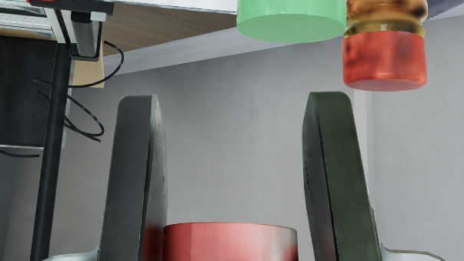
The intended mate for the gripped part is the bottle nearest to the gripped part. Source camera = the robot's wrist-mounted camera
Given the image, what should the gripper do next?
Tilt the gripped part's back end 2 degrees to the left and 11 degrees further from the camera, pivoting on its leading end. Shift the gripped part 1.1 cm to the right and 0.2 cm nearer to the camera. Then push it straight on.
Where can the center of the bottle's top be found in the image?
(290, 30)
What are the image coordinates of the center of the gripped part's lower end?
(229, 229)
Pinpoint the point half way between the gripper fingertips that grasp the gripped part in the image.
(234, 114)
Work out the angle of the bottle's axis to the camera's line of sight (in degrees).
74
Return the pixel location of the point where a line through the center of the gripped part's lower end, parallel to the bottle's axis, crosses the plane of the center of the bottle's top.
(236, 31)
